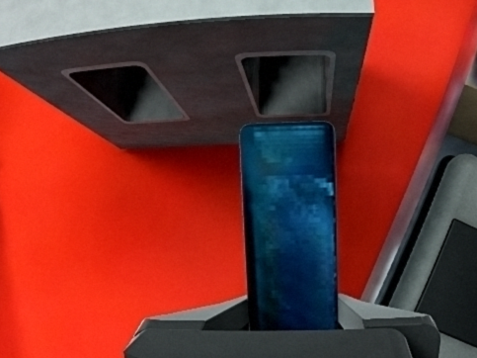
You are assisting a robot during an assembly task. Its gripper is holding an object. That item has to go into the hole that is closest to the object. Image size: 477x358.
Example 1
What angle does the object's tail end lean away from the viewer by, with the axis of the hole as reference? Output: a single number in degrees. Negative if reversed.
+15

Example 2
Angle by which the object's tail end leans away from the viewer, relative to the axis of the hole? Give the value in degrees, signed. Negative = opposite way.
+15

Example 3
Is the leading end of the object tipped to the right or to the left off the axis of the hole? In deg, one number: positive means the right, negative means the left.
-1

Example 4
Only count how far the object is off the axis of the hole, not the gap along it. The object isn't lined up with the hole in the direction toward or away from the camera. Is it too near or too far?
Too near

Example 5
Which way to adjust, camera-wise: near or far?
Far.

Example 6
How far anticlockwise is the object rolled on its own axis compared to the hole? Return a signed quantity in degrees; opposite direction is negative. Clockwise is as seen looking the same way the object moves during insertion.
0
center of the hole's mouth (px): (289, 89)
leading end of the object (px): (290, 124)
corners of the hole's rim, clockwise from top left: (239, 57), (330, 54), (326, 113), (259, 115)
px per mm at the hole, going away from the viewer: 0.8
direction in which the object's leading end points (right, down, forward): [-0.03, -0.99, -0.15]
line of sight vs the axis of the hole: 69°
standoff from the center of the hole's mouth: 20.6 mm
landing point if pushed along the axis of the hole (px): (289, 78)
